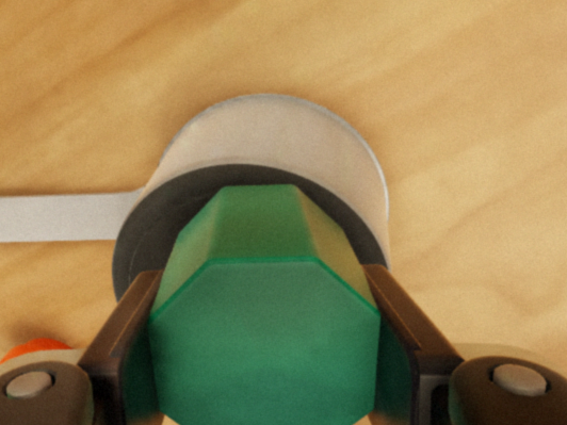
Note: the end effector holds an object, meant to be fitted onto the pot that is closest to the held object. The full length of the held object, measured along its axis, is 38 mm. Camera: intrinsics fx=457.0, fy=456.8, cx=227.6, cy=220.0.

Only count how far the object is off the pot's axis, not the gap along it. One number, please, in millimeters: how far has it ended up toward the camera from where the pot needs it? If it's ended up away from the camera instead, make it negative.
+16.0 mm
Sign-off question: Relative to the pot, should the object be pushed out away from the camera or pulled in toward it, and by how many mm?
Out away from the camera, 16.0 mm
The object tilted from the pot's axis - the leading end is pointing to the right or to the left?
Left
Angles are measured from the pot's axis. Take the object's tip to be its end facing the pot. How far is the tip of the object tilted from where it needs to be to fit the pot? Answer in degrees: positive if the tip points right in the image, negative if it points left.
-6°
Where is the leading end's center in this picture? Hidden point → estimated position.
(259, 261)
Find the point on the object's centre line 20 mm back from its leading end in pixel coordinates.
(261, 306)
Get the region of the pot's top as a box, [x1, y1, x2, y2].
[128, 192, 367, 395]
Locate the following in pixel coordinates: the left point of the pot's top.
(127, 275)
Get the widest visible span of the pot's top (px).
243 px
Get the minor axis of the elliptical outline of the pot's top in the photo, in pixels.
198 px
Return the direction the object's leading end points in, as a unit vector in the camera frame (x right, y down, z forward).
[0.05, -0.35, 0.93]
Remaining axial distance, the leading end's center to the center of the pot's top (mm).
3.8 mm
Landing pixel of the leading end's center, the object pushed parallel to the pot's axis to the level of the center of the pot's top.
(261, 253)
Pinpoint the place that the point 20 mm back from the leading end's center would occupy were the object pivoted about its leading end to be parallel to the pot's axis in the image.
(248, 312)
